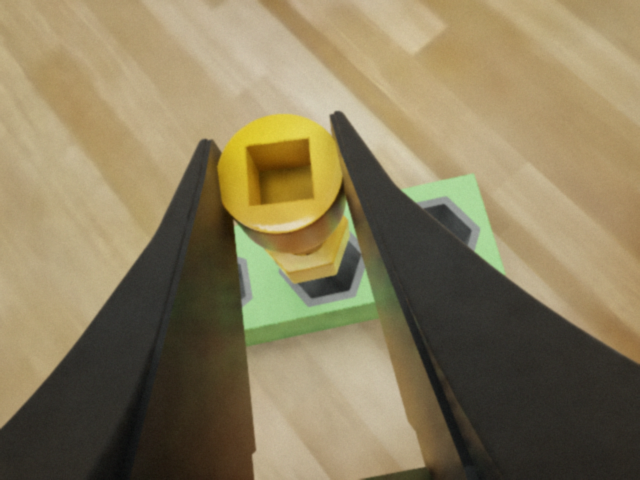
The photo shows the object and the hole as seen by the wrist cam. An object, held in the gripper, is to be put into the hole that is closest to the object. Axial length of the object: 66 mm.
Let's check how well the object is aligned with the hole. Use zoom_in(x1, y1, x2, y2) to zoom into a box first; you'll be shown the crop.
zoom_in(210, 150, 450, 390)
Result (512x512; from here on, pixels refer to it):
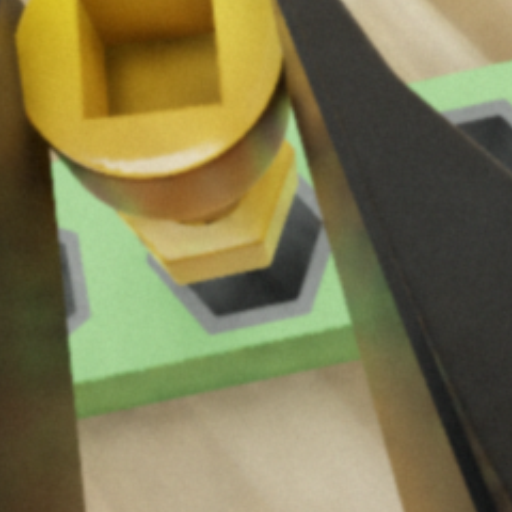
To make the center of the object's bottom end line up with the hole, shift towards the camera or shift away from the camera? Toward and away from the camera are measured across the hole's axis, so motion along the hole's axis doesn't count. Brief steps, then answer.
Lower end at (209, 201), hole at (243, 239)
Gap along the axis ≈ 35.5 mm
Pushed straight in, it lands at (230, 254)
Its miss has a component of 9.6 px towards the camera
Scale that way ≈ 5.09 px/mm
Offset = 9.6 / 5.09 = 1.9 mm
Final answer: Away
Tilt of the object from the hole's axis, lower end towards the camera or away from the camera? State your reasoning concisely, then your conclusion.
If it were straight, the object would be seen about 18° from end-on
It's seen about 15° from end-on
Its upper end leans 18 - 15 = 3° towards the camera, so its lower end points away from the camera
Final answer: Away
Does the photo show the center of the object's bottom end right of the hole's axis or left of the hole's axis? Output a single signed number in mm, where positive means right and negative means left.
-3.1
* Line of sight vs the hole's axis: 15°
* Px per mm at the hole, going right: 5.3
